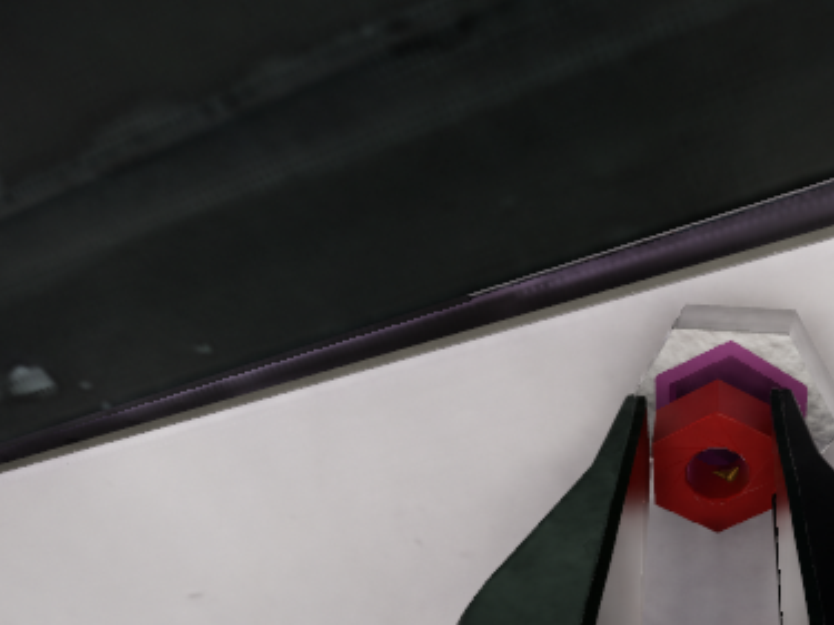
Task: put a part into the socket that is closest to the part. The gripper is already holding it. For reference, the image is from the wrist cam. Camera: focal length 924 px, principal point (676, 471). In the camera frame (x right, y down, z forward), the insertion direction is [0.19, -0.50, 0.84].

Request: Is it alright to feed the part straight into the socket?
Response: Not yet. Tilt the part's rear end 9 degrees left and 2 degrees to the near side, pivoting on its leading end. Move the part 1.2 mm right and 2.7 mm to the near side. Then guide it straight in.

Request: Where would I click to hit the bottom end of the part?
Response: (717, 440)

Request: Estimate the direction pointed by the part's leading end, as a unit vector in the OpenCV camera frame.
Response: [0.04, -0.57, 0.82]

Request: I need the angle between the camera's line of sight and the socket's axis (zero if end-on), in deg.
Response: 28

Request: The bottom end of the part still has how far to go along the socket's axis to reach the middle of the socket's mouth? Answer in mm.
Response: 5.5 mm

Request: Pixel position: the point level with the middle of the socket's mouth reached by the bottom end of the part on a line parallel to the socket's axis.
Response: (721, 429)

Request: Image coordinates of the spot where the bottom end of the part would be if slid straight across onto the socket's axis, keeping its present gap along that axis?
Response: (726, 431)

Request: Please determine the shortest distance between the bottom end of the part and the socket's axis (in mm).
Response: 3.0
